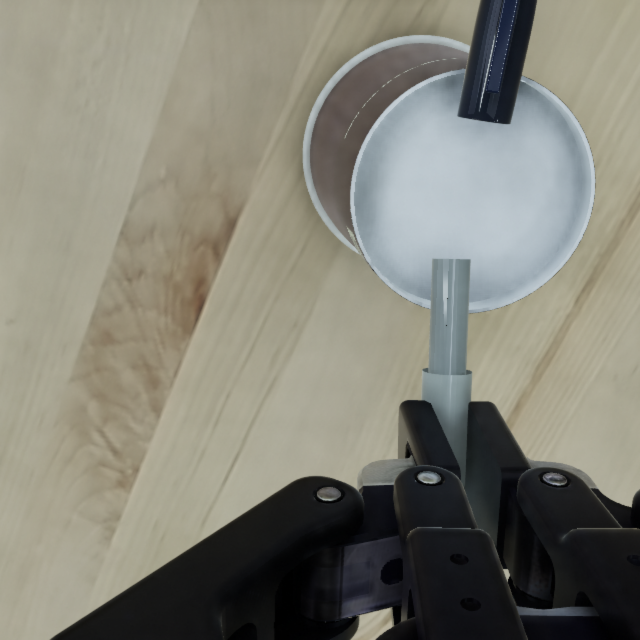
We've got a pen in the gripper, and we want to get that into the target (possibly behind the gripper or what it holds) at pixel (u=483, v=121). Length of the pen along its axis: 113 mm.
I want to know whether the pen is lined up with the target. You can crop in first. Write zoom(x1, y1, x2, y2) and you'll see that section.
zoom(260, 80, 620, 440)
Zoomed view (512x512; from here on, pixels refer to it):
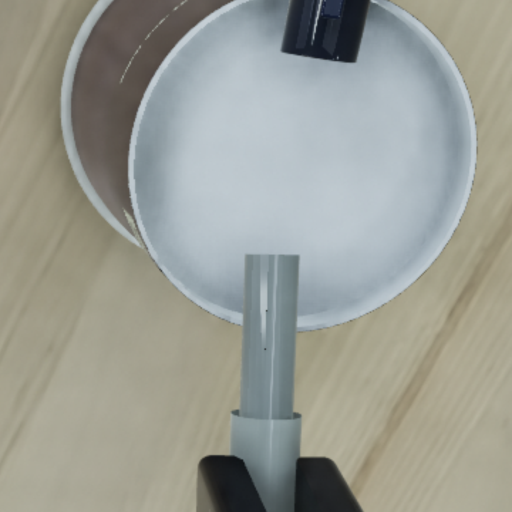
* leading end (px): (272, 254)
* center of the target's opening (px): (317, 58)
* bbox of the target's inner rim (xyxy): [285, 53, 349, 63]
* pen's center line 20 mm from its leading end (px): (267, 374)
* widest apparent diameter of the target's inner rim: 65 px
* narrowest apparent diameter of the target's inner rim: 1 px
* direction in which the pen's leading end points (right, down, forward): [0.02, -1.00, -0.09]
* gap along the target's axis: 31.6 mm
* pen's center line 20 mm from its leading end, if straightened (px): (248, 367)
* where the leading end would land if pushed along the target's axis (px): (312, 58)
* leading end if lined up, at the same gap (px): (278, 246)
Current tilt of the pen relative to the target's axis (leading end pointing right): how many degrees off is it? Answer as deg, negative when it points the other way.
-9.5
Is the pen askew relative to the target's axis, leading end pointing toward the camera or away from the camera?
away
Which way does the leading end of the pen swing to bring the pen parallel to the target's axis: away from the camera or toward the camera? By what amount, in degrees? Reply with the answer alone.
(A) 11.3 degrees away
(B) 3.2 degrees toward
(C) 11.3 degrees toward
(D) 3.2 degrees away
C
